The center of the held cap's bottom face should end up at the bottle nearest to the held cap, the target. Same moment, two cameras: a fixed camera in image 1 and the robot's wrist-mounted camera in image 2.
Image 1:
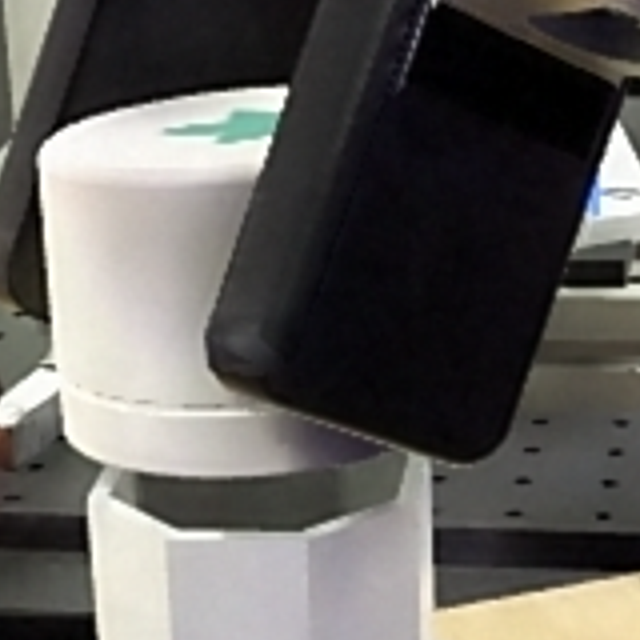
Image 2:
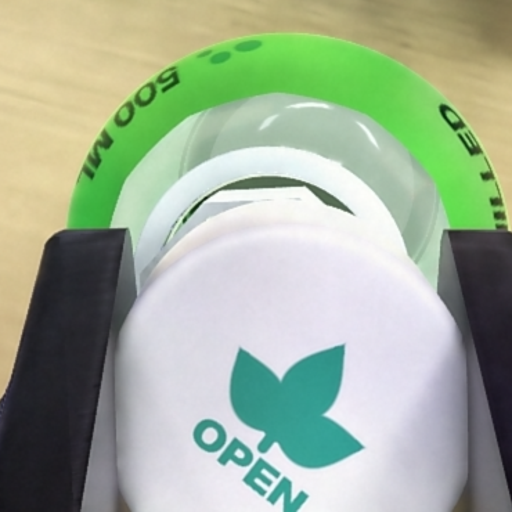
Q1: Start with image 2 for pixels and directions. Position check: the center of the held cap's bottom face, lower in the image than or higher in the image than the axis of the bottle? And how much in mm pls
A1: lower, 3 mm

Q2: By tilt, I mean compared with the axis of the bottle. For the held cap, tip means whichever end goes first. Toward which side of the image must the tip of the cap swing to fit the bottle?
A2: Right

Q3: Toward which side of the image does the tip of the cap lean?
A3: Left

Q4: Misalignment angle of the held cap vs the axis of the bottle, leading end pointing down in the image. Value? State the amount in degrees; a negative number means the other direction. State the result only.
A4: 0

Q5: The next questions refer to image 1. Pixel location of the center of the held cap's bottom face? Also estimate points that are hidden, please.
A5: (271, 409)

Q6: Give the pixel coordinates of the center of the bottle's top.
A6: (259, 474)

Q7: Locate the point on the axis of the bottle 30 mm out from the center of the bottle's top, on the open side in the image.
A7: (237, 54)

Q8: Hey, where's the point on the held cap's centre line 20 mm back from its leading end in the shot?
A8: (247, 134)

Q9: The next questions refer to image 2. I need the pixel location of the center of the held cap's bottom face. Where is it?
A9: (285, 356)

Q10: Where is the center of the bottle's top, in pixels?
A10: (258, 317)

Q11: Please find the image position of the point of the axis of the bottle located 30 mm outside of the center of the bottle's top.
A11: (229, 391)

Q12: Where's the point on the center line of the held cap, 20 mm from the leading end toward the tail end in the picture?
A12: (288, 409)

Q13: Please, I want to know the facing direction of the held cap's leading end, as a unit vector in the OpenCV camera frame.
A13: [0.05, 0.00, 1.00]

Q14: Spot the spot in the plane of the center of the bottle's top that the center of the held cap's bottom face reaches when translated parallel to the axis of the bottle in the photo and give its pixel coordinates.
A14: (286, 348)

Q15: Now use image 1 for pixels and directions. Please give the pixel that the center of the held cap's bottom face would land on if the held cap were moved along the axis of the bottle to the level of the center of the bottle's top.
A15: (273, 453)
